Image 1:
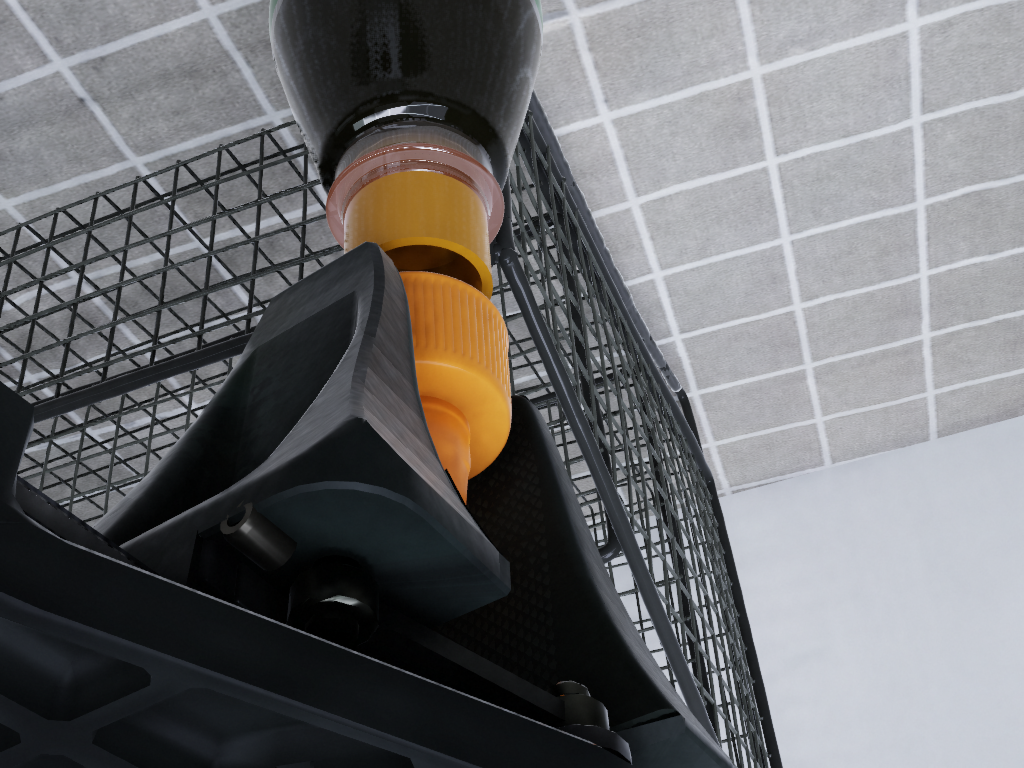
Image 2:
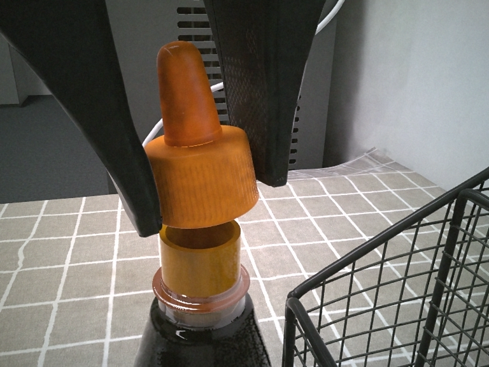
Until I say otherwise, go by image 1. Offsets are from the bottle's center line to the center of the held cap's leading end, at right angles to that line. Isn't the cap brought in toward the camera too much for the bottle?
No
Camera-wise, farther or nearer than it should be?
Farther
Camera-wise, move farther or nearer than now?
Nearer
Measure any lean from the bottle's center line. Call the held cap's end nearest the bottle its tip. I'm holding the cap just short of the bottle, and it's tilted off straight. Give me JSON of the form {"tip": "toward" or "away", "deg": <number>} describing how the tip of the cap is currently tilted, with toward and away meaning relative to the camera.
{"tip": "away", "deg": 9}
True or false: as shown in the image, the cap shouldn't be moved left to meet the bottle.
True
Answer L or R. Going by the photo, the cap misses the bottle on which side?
L
